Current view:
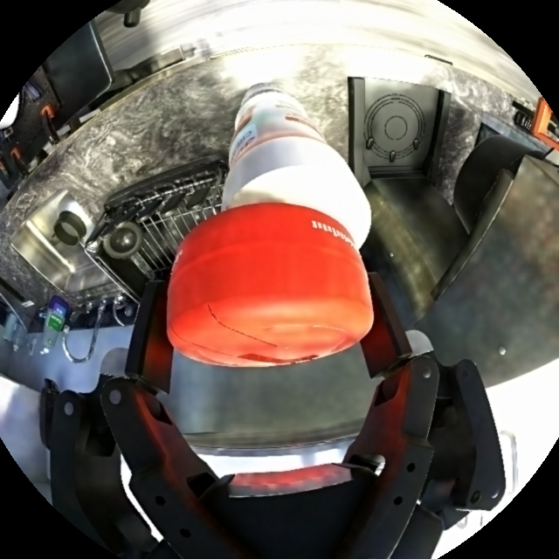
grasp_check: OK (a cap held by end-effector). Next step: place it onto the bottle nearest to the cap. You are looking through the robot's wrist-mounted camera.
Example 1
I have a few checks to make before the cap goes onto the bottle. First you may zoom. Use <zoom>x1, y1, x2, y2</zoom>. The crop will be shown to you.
<zoom>60, 100, 400, 440</zoom>
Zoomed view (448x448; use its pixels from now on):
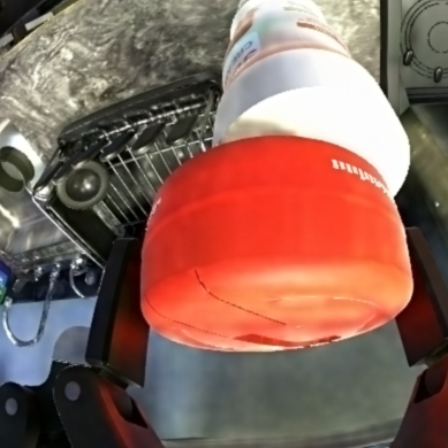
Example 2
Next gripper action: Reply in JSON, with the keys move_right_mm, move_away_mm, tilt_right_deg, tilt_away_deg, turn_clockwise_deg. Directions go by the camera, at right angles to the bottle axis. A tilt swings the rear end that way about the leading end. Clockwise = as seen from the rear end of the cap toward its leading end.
{"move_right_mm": 14.9, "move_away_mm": -5.5, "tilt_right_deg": 1, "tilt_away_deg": -5, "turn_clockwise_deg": 0}
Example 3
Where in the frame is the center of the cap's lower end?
(271, 229)
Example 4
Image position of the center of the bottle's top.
(311, 183)
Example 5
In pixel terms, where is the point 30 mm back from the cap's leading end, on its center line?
(278, 324)
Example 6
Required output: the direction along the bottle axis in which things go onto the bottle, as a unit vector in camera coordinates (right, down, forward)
[-0.10, -0.81, 0.58]
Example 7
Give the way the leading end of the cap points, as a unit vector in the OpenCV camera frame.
[-0.10, -0.86, 0.50]
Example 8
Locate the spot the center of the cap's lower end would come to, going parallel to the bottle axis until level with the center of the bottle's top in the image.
(268, 201)
